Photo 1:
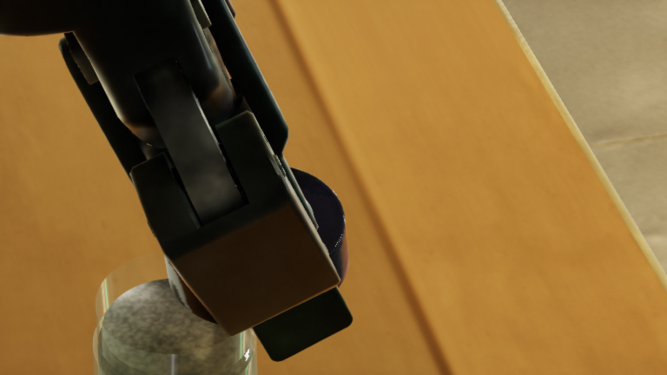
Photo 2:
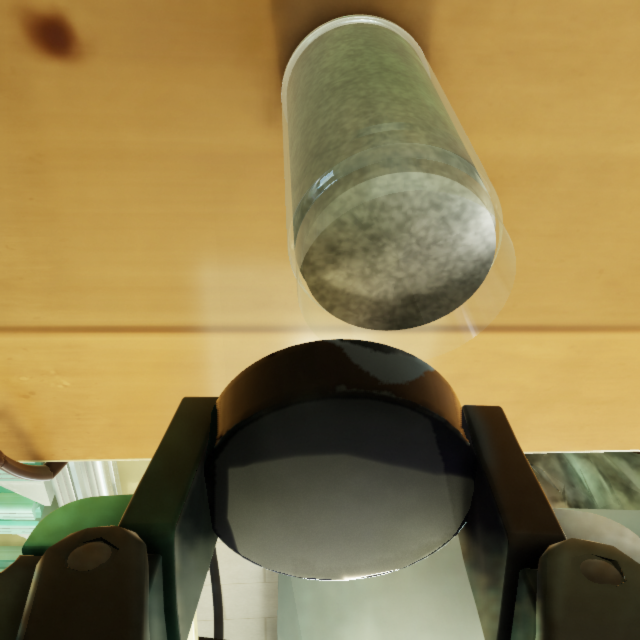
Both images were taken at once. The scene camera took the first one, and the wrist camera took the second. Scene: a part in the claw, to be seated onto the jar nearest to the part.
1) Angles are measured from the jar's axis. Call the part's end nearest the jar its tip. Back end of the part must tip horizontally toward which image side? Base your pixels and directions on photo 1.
Right

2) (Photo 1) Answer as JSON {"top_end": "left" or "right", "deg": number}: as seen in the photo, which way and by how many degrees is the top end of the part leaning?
{"top_end": "left", "deg": 6.1}

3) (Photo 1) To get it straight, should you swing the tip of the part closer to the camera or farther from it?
closer

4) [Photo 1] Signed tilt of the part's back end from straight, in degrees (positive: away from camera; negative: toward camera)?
-3.7°

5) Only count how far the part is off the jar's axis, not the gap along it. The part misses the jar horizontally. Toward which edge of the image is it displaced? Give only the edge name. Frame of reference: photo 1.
right

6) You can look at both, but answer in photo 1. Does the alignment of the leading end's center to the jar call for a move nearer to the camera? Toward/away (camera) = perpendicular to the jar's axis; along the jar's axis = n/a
No

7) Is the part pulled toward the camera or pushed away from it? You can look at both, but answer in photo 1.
pulled
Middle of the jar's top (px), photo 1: (174, 325)
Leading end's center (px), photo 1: (258, 262)
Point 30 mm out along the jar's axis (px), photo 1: (170, 235)
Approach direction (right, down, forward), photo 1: [-0.02, 0.78, 0.63]
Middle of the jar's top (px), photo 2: (399, 259)
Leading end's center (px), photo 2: (336, 440)
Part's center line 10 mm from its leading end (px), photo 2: (339, 485)
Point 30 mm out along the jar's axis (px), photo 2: (429, 374)
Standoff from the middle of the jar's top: 28 mm
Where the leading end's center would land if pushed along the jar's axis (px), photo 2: (325, 333)
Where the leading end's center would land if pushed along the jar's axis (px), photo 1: (258, 345)
